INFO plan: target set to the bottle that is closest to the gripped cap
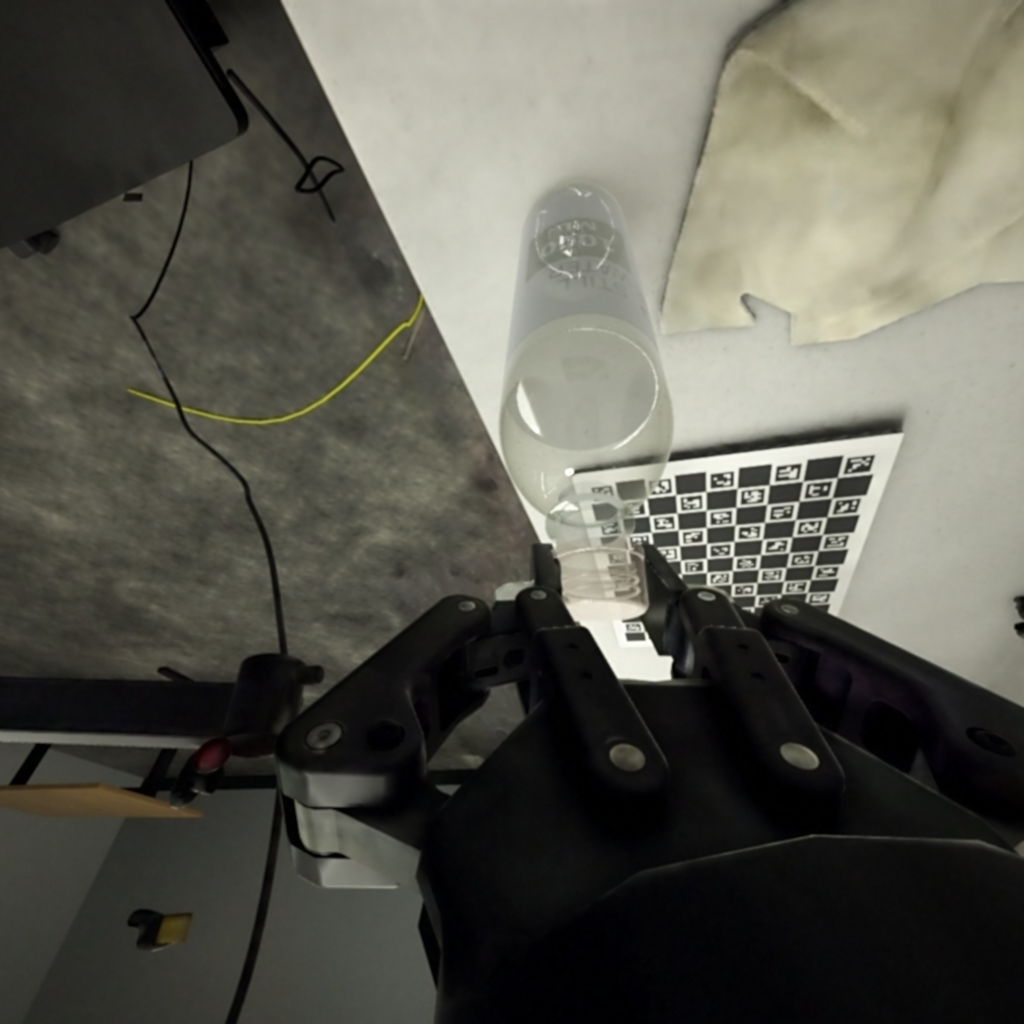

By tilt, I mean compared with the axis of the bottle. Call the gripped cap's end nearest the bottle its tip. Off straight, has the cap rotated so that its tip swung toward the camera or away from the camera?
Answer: Toward the camera
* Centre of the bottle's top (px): (589, 529)
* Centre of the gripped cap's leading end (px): (595, 554)
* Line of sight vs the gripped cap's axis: 71°
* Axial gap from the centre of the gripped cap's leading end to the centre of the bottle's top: 11.1 mm
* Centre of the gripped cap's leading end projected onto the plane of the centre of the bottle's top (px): (594, 528)
